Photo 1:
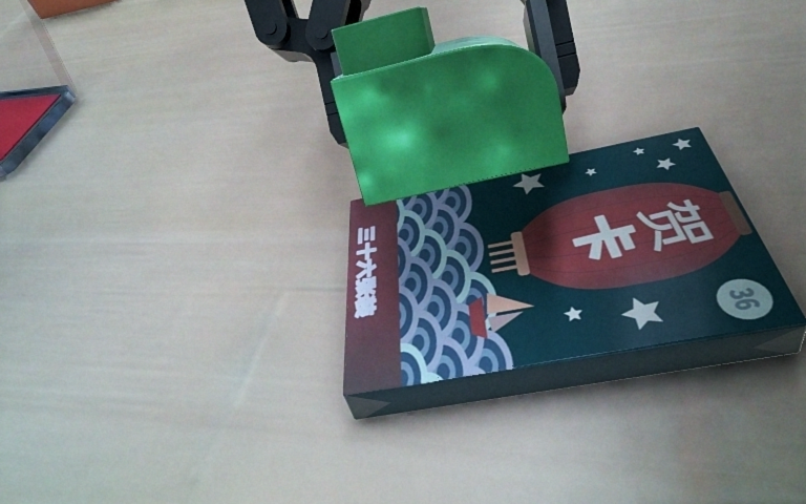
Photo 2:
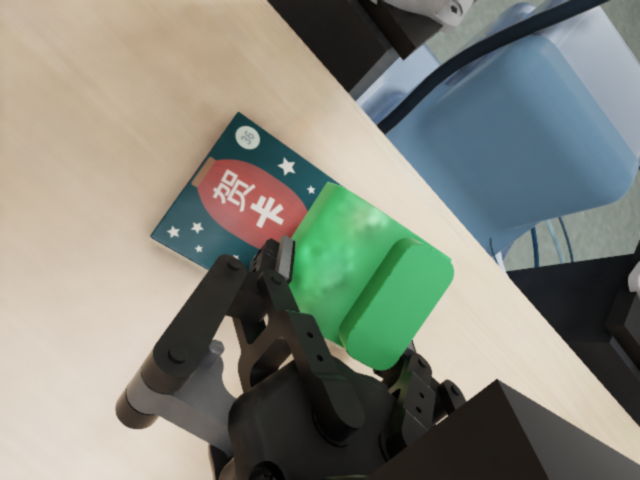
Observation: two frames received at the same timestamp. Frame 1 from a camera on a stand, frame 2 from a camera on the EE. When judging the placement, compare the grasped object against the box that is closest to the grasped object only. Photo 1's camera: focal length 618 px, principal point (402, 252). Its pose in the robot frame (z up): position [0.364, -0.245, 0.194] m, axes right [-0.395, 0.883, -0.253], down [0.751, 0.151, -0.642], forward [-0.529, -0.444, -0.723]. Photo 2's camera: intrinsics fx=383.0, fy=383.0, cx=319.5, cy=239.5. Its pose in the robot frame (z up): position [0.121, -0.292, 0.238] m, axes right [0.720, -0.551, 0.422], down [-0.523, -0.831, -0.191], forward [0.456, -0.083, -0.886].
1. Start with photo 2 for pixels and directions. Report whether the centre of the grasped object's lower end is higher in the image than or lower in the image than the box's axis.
lower
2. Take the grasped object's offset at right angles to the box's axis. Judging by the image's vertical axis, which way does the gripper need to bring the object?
Up
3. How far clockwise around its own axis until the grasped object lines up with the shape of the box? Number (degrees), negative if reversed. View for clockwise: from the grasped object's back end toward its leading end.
+1.1
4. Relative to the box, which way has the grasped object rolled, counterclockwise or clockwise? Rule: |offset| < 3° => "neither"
neither
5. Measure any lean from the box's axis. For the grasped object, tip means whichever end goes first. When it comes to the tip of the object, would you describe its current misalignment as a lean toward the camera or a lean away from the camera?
Away
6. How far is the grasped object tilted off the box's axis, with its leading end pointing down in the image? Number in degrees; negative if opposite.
-16.4
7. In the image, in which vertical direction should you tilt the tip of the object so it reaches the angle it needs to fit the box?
Down
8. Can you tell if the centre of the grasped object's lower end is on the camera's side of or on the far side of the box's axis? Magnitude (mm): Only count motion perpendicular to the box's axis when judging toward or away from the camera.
0.5 mm to the far side
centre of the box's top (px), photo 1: (535, 249)
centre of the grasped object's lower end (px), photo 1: (463, 161)
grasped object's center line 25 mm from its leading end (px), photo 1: (447, 89)
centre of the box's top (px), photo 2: (300, 234)
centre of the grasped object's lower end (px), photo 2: (342, 260)
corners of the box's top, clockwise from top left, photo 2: (237, 109), (411, 232), (362, 357), (148, 236)
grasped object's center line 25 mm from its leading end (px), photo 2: (355, 273)
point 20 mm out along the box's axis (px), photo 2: (313, 227)
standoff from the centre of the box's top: 36.2 mm
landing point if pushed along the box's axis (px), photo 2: (315, 268)
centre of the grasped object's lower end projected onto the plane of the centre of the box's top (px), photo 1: (480, 231)
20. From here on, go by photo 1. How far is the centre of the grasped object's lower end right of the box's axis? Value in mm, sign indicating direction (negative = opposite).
-18.9
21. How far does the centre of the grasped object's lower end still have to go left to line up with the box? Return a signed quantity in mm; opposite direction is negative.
-18.9
